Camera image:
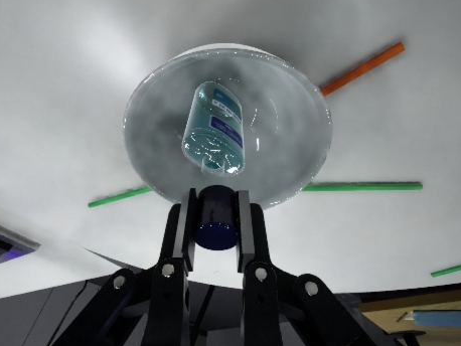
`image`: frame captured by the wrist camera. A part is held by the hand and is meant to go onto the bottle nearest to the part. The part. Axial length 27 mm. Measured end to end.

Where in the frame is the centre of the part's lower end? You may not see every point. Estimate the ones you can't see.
(217, 198)

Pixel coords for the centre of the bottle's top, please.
(213, 161)

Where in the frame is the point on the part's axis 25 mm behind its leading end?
(216, 236)

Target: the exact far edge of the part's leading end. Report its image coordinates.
(216, 211)

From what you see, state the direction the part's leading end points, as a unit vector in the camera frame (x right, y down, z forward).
[0.04, -0.64, 0.77]

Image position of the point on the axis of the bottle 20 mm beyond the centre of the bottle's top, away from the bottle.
(211, 182)

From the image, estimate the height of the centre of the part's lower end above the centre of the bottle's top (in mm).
32.2 mm

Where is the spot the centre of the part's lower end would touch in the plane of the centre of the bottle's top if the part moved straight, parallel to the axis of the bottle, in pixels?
(220, 162)

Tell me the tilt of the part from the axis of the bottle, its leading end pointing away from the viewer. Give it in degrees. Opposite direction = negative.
+4

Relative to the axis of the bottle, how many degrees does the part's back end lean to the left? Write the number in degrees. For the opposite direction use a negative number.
-1
